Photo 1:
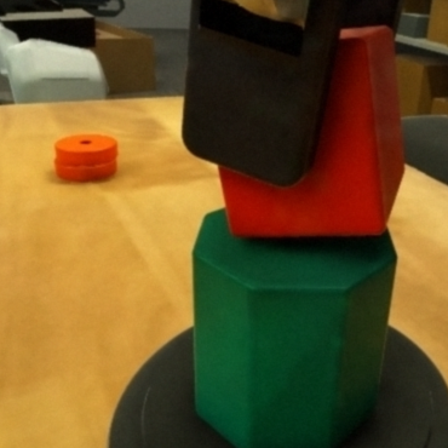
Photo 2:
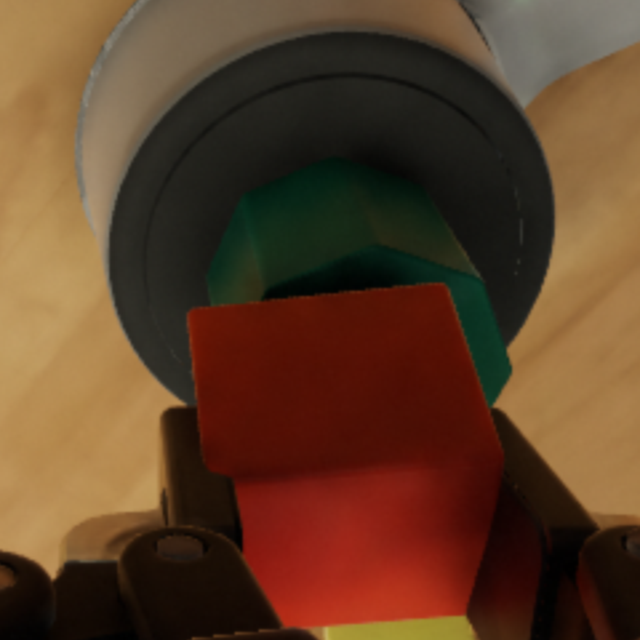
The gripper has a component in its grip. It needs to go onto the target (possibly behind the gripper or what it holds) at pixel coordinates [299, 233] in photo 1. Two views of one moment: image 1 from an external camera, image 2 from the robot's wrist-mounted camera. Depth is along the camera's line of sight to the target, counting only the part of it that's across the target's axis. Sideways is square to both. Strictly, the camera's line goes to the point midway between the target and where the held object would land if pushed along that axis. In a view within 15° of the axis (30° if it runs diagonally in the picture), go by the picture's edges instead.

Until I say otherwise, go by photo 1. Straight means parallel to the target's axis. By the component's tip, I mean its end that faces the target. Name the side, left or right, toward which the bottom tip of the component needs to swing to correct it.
left
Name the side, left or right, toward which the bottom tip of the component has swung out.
right
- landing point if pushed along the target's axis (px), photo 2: [312, 361]
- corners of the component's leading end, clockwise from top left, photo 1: [287, 178], [406, 173], [385, 236], [228, 240]
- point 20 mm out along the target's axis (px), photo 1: [305, 135]
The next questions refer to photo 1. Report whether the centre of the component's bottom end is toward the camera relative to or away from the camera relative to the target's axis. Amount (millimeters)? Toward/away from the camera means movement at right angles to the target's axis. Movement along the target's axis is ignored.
away, 6.3 mm
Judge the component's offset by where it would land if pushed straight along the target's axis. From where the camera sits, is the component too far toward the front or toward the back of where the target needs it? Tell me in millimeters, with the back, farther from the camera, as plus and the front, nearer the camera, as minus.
+6.3 mm
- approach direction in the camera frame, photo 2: [0.04, -0.49, 0.87]
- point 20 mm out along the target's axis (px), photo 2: [395, 452]
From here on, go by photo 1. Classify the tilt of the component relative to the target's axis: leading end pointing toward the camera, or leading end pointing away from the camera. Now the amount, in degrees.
toward, 4 deg
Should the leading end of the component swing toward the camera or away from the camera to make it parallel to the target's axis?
away
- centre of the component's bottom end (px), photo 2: [316, 374]
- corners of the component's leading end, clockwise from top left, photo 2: [186, 304], [446, 276], [436, 439], [202, 460]
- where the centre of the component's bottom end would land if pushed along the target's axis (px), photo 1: [326, 220]
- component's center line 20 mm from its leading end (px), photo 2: [337, 478]
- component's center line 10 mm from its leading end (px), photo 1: [321, 156]
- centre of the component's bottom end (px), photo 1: [328, 202]
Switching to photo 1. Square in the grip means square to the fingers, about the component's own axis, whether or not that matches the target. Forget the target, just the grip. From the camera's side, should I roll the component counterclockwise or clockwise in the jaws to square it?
clockwise
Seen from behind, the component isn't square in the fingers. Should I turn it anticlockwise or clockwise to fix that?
clockwise
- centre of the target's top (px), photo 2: [367, 378]
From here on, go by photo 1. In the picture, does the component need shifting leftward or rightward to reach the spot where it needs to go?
It needs shifting leftward.
